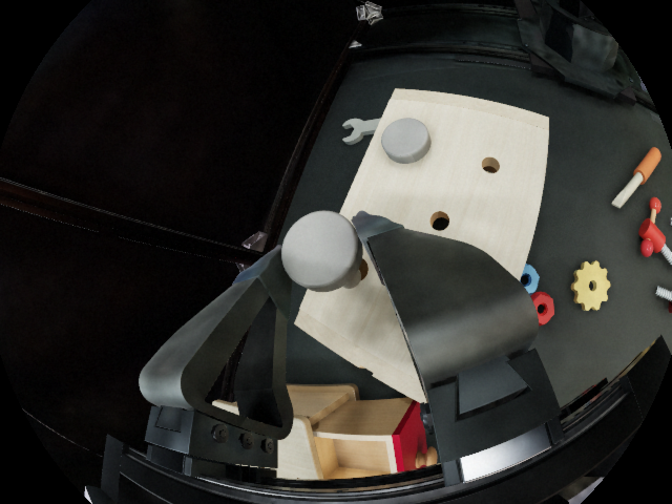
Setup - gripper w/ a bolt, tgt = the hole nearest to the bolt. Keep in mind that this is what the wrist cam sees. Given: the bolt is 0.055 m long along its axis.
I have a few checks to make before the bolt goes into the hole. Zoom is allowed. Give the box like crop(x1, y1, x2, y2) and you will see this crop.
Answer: crop(260, 190, 400, 330)
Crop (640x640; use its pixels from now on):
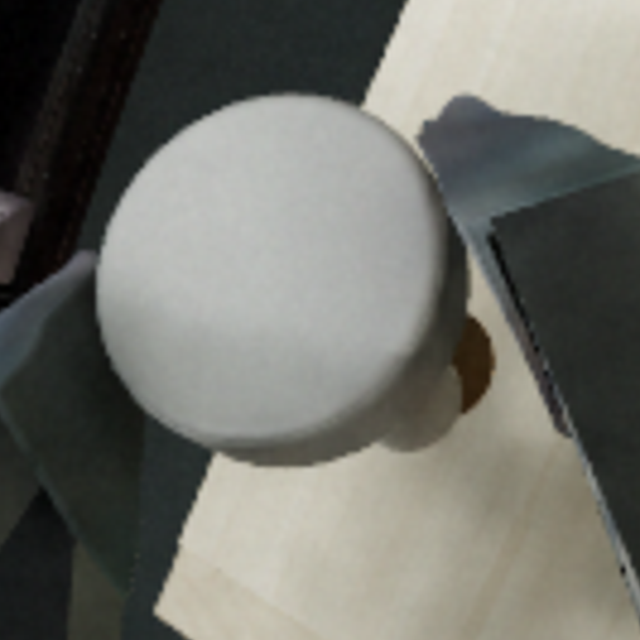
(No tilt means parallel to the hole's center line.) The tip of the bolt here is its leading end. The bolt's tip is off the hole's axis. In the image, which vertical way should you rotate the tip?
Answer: Up
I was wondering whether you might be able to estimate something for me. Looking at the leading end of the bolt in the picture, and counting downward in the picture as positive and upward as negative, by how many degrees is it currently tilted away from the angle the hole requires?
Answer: +11°
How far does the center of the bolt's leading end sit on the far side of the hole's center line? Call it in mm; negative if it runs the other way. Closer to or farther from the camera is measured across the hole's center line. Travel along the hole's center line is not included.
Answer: -2
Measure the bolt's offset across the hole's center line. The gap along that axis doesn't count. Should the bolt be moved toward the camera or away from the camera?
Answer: away from the camera
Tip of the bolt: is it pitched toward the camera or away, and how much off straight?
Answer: Away, 10°
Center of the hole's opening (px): (442, 363)
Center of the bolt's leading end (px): (409, 399)
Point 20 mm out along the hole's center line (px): (376, 345)
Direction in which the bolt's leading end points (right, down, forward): [0.29, 0.32, 0.90]
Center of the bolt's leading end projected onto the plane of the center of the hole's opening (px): (442, 405)
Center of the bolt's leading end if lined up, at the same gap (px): (409, 354)
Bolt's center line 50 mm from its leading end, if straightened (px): (176, 352)
